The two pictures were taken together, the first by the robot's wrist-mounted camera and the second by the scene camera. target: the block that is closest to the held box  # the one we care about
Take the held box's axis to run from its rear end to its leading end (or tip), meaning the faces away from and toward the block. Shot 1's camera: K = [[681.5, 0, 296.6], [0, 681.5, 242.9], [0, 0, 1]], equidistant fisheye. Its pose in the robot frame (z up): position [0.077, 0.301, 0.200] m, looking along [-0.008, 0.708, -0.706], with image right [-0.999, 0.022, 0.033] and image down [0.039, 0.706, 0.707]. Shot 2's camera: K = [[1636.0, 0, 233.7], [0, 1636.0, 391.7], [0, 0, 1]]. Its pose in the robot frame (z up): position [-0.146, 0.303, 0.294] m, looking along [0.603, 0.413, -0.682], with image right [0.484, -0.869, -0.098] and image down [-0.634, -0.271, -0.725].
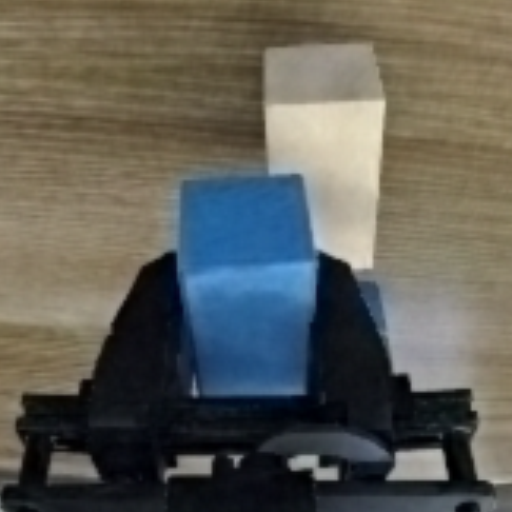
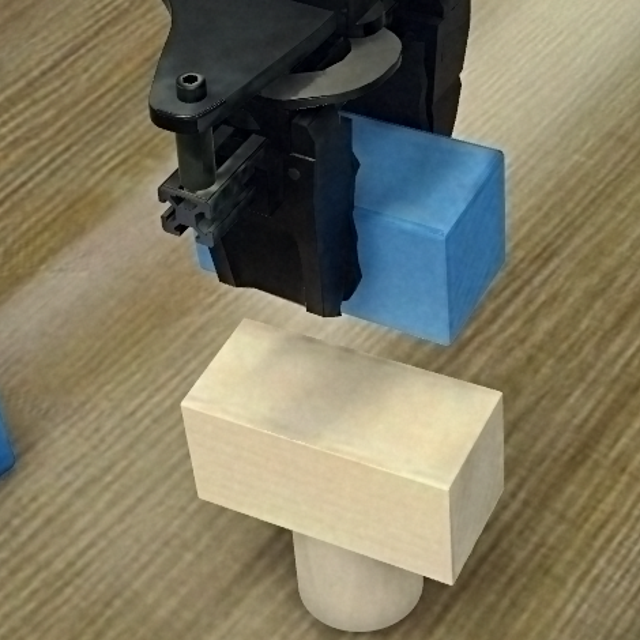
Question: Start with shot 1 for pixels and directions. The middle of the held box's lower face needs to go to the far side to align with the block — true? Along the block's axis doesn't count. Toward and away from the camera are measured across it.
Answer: No
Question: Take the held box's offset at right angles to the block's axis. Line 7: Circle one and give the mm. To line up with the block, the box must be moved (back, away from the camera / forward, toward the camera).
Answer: Forward, toward the camera, 7 mm
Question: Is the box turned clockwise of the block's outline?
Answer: Yes.
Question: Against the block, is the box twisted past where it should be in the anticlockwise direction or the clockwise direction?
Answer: clockwise
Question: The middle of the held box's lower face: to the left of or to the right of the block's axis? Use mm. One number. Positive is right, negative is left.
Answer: -22
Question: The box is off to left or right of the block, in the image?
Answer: Left
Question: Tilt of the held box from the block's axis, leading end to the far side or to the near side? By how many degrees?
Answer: 0 degrees
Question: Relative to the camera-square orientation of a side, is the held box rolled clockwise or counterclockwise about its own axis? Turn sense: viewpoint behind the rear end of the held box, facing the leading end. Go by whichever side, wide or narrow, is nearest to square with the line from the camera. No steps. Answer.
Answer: Counterclockwise
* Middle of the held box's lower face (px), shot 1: (245,261)
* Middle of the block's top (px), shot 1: (324,196)
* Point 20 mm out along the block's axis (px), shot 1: (329,249)
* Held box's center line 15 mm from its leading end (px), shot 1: (245,305)
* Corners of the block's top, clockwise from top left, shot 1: (263,103), (386,99), (372,271), (274,275)
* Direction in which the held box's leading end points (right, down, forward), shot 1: [-0.05, -0.71, 0.70]
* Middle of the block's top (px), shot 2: (339,397)
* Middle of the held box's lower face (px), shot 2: (350,266)
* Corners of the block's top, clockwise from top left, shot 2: (243,315), (507,392), (448,490), (174,402)
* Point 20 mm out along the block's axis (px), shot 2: (333,324)
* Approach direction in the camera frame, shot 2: [0.10, 0.72, 0.68]
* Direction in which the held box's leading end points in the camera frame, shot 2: [0.11, 0.71, 0.69]
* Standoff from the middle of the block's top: 16 mm
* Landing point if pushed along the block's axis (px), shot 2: (354,324)
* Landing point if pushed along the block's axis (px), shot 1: (246,219)
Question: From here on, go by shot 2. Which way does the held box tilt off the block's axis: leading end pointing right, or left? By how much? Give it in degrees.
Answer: 1 degree right
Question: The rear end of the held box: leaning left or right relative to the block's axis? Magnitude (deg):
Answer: 1 degree left
